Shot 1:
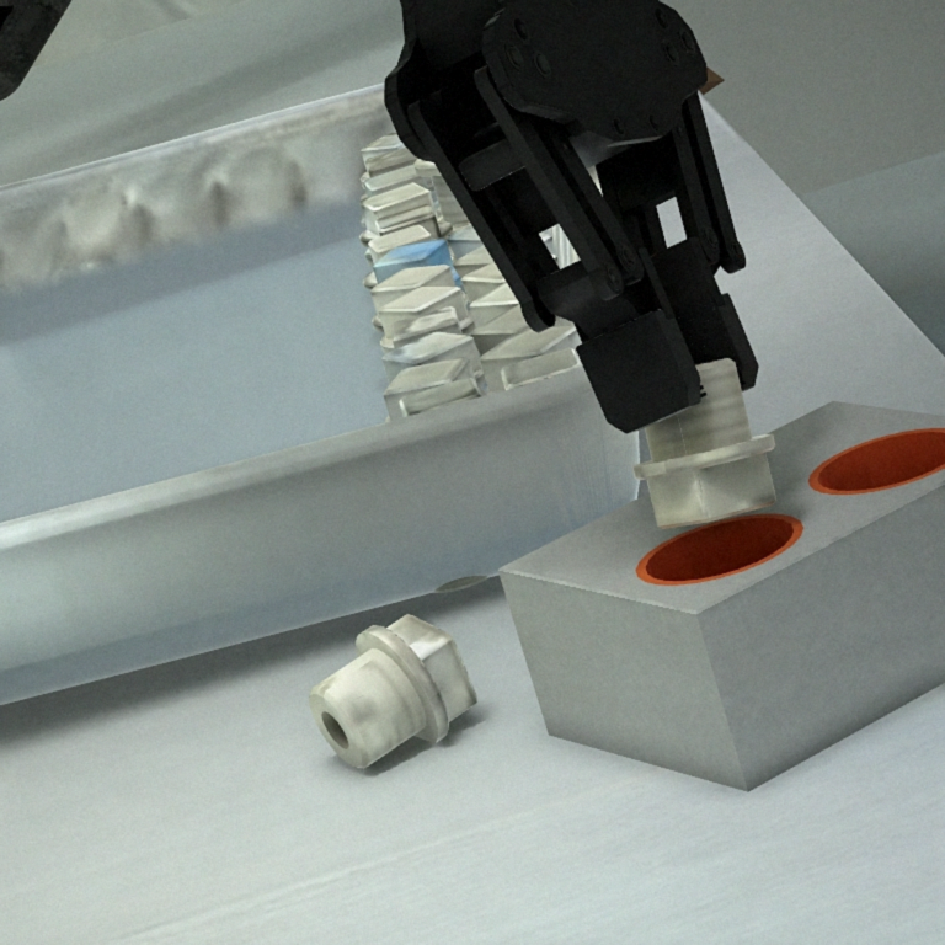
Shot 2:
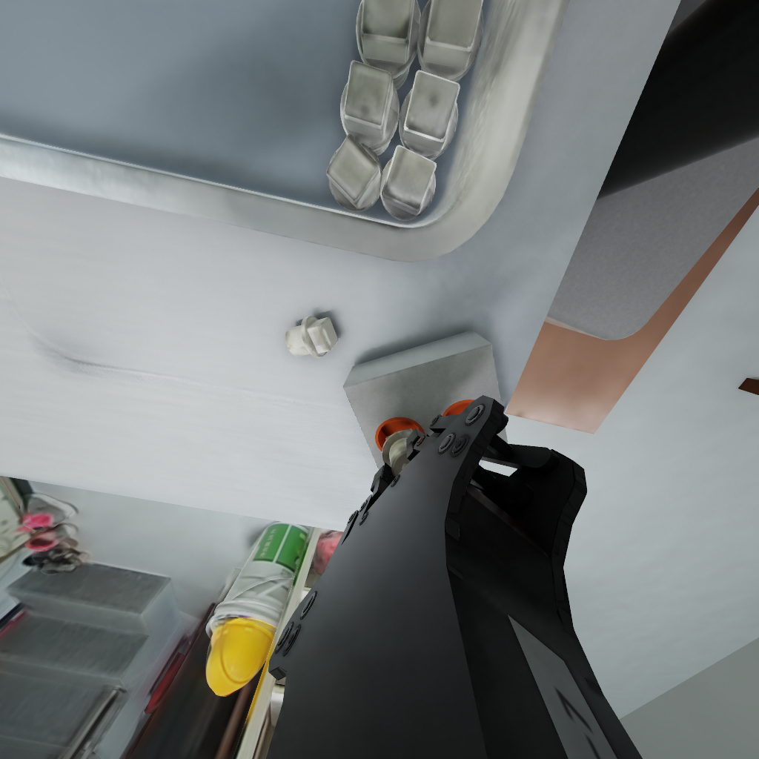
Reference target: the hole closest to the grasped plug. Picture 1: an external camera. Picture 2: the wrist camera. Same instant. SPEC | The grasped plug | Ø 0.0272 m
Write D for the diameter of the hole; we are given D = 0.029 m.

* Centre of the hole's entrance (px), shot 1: [719, 549]
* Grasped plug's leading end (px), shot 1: [717, 516]
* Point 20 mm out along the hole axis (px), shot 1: [691, 452]
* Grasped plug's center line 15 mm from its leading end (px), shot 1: [699, 440]
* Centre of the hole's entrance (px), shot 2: [400, 438]
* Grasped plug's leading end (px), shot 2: [402, 444]
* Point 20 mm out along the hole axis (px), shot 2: [400, 460]
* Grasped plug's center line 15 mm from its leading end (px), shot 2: [406, 455]
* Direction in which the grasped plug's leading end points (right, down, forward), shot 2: [-0.05, -0.16, 0.99]
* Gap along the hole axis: 6.0 mm
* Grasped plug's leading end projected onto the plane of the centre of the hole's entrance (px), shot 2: [402, 438]
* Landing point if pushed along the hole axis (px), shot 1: [726, 545]

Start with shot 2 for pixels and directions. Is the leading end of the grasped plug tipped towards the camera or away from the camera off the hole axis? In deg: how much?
14° away

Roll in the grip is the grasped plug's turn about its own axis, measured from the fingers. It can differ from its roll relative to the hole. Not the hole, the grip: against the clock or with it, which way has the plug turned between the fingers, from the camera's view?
with

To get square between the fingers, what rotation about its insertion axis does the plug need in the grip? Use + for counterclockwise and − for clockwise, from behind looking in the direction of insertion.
30°

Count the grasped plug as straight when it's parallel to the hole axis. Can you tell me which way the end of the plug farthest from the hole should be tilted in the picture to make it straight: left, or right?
Left

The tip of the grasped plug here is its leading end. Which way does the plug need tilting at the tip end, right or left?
Right

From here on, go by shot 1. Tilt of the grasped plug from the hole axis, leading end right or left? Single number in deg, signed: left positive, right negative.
3

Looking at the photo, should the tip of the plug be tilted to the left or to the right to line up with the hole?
To the right.

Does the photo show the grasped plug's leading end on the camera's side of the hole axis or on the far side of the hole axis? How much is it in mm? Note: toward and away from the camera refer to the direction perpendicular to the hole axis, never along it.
0.7 mm to the far side
